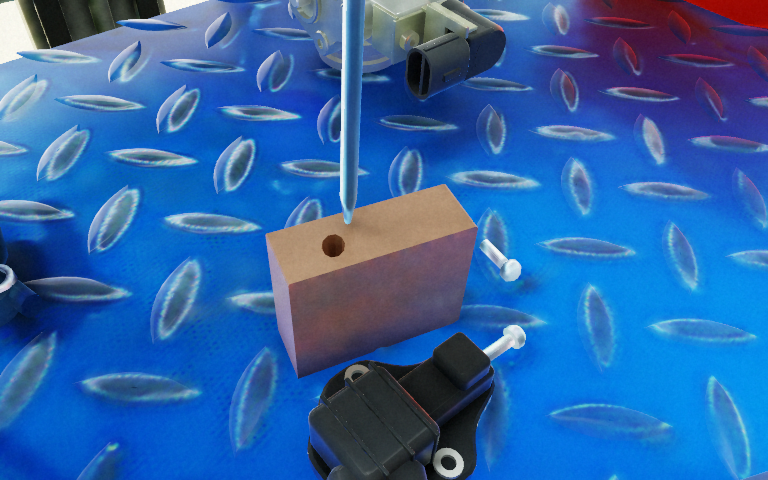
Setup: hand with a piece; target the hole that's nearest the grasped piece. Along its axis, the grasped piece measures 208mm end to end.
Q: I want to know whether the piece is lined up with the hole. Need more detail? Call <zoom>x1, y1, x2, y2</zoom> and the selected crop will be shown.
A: <zoom>300, 130, 450, 280</zoom>
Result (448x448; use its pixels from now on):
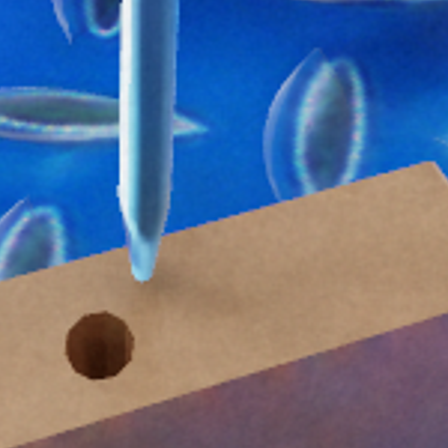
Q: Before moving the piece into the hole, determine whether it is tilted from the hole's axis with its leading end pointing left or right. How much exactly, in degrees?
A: 0.1° right
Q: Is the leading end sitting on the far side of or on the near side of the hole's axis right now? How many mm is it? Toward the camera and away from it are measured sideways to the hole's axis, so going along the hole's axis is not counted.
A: 8.1 mm to the far side
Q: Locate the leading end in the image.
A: x=143, y=271
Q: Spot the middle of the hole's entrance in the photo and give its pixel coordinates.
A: x=99, y=345
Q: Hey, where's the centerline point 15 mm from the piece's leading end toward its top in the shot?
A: x=142, y=134
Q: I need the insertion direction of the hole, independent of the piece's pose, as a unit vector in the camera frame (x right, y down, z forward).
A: [-0.04, 0.68, 0.73]
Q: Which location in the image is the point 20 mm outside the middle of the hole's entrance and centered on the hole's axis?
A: x=94, y=159
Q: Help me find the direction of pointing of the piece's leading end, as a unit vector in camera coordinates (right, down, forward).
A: [-0.04, 0.69, 0.73]
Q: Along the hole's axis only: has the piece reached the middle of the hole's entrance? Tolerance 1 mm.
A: Yes
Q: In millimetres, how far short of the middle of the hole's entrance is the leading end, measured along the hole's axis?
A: 0.1 mm
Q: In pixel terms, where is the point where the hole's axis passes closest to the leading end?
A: x=99, y=344
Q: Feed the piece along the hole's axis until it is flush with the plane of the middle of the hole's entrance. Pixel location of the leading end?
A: x=143, y=272
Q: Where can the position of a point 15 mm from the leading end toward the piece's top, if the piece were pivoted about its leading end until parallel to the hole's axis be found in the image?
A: x=143, y=135
